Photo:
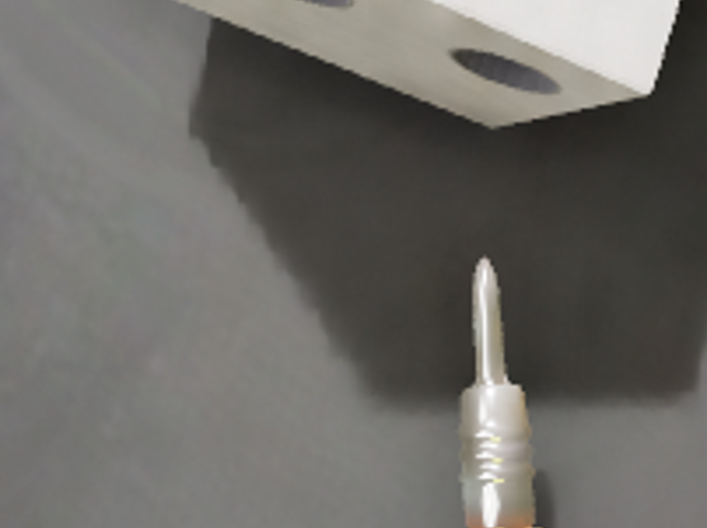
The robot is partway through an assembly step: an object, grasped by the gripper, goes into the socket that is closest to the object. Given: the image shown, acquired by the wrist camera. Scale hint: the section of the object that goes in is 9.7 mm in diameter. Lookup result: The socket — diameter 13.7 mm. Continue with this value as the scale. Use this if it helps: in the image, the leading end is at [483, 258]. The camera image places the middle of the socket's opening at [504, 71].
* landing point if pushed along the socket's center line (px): [534, 80]
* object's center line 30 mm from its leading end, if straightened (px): [419, 484]

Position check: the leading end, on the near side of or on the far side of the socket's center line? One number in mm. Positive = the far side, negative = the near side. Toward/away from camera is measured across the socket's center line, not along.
-0.4
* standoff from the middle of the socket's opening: 22.1 mm
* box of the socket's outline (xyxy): [451, 49, 557, 92]
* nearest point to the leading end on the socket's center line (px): [454, 249]
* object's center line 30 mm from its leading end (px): [498, 494]
